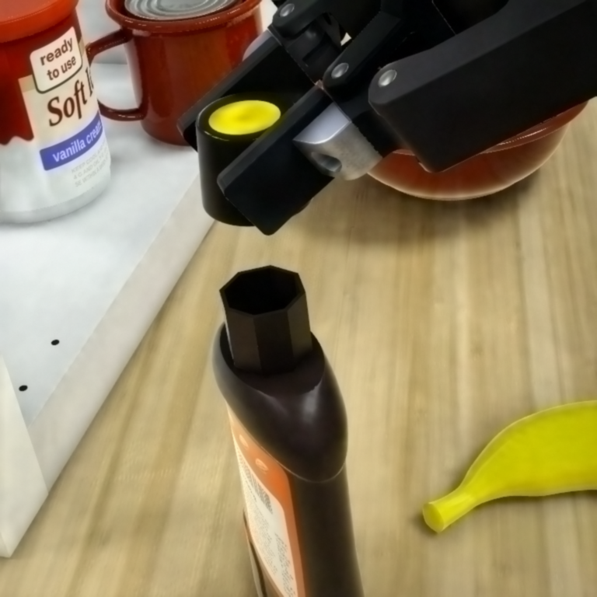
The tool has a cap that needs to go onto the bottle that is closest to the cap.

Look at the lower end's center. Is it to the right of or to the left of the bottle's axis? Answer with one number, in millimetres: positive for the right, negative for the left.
3.0

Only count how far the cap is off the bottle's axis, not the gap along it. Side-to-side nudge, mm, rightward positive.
-3.0 mm

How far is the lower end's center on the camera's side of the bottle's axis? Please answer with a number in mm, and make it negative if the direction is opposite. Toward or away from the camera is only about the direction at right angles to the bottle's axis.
-1.2

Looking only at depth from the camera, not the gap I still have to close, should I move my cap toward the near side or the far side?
Toward the near side.

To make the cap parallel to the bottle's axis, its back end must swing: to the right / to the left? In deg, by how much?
0 degrees
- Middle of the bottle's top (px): (262, 291)
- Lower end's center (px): (258, 196)
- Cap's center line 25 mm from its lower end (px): (247, 117)
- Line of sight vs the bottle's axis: 54 degrees
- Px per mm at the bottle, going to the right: 3.3
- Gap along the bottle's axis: 32.1 mm
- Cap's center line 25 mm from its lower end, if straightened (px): (246, 117)
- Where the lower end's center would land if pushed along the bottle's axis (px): (271, 287)
